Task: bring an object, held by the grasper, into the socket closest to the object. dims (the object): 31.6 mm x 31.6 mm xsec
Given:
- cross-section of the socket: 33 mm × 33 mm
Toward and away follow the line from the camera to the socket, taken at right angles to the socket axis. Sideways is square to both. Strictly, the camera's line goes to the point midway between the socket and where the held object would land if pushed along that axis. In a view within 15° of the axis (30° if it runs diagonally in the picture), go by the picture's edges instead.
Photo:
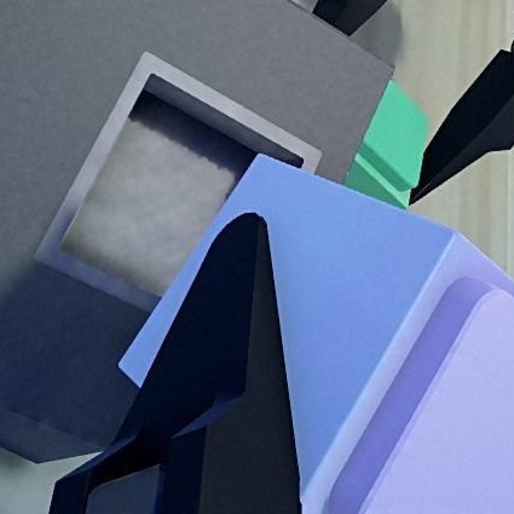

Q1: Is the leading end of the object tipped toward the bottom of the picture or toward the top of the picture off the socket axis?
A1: up

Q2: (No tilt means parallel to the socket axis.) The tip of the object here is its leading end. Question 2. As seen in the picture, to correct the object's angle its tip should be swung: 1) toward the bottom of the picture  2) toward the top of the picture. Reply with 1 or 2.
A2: 1

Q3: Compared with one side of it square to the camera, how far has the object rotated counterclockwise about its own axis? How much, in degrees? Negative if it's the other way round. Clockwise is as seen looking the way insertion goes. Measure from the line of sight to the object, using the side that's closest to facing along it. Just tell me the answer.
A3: -1
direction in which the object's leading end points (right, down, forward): [-0.56, -0.11, 0.82]

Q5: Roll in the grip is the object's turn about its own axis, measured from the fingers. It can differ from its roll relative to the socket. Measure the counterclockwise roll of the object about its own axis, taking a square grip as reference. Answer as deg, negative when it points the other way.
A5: 0
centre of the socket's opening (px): (188, 201)
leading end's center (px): (271, 309)

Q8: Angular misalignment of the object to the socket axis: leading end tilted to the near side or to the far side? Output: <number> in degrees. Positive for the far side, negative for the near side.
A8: -12

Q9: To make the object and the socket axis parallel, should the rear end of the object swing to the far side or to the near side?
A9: near side

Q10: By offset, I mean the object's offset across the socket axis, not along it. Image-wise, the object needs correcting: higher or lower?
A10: Higher

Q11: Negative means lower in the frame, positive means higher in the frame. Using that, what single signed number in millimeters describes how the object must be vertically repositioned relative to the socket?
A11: +12 mm
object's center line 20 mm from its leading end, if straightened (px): (338, 338)
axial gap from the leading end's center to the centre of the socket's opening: 38 mm
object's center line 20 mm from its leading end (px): (359, 367)
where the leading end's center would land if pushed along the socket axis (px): (183, 272)

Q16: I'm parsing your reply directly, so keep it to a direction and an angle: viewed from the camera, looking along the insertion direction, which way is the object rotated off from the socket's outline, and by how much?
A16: clockwise 6°

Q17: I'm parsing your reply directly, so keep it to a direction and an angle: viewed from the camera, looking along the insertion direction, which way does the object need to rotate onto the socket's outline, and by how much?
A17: counterclockwise 6°
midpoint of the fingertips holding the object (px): (332, 273)
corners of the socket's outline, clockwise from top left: (151, 72), (305, 159), (225, 329), (56, 249)
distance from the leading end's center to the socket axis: 12 mm
